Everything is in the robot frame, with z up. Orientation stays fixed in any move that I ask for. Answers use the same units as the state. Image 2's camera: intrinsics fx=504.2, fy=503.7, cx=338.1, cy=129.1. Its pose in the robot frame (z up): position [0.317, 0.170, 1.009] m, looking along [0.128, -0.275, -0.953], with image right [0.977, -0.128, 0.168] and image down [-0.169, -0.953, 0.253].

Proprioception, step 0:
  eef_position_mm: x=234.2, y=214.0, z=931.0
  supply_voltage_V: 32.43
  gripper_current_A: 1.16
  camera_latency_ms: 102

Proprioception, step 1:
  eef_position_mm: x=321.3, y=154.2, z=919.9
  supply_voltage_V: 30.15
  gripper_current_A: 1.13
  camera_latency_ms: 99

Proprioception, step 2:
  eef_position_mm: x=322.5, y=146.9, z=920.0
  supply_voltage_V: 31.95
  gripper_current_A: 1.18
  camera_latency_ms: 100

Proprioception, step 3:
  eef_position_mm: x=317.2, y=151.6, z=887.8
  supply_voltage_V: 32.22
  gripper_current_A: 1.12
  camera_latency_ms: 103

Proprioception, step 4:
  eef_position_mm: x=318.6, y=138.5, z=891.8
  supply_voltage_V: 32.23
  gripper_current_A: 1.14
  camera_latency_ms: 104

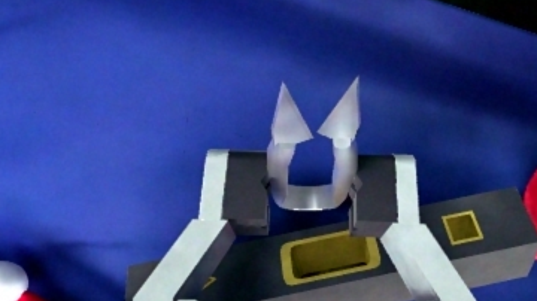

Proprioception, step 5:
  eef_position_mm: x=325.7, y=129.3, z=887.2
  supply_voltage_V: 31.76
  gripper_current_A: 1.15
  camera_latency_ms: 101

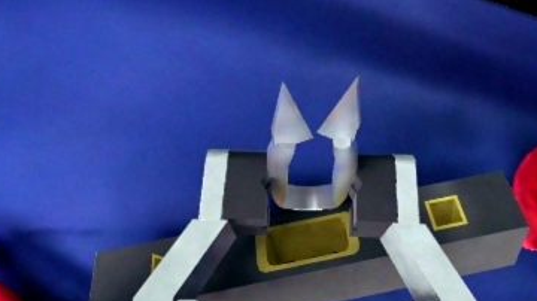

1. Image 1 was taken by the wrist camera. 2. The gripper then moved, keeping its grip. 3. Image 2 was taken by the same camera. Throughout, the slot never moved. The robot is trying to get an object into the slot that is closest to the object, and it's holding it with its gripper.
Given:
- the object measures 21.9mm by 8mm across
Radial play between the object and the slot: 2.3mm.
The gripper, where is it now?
x=325.7, y=129.3, z=887.2
